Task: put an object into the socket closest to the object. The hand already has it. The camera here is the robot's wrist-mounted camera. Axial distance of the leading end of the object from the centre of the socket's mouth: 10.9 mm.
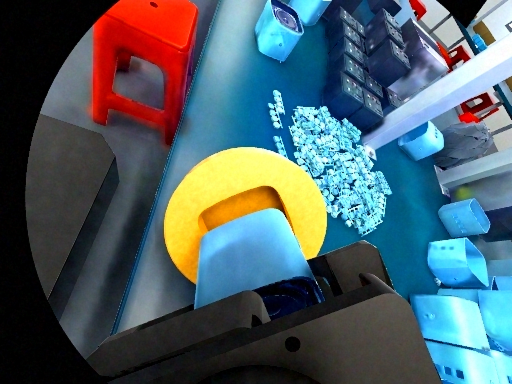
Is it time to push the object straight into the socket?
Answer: No. Swing the object's tail end 11° to the near side, pivoting on its leading end. Move the object 9.9 mm to the near side. Then slide it straight in.
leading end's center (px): (252, 249)
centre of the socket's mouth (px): (249, 233)
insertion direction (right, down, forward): [-0.13, -0.32, 0.94]
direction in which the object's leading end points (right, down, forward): [-0.16, -0.49, 0.86]
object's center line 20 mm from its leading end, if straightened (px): (255, 264)
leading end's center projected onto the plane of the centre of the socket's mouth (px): (251, 242)
